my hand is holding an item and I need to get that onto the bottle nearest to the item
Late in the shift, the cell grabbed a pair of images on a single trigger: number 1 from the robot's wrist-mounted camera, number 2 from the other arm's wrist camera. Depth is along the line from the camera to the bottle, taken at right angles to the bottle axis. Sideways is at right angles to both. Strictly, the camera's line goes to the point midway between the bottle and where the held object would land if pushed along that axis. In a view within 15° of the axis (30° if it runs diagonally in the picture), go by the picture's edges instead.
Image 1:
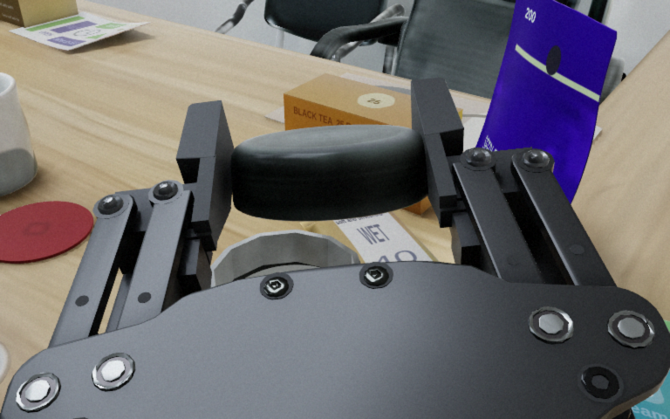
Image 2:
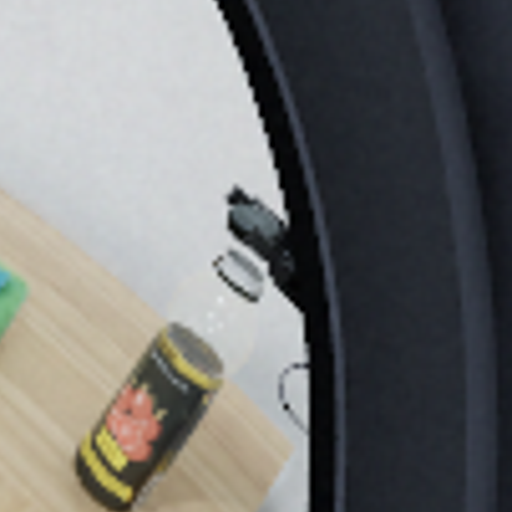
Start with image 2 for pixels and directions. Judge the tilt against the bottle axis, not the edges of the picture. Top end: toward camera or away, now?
toward
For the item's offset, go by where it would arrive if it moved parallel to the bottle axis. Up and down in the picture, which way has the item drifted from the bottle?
Up
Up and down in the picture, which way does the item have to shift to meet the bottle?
Down
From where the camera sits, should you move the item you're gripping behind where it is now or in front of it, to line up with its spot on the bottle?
In front
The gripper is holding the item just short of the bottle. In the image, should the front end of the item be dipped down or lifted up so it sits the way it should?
up
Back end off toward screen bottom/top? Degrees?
Toward screen top, 13°
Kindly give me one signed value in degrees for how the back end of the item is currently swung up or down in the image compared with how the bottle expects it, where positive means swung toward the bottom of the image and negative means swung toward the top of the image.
-13°
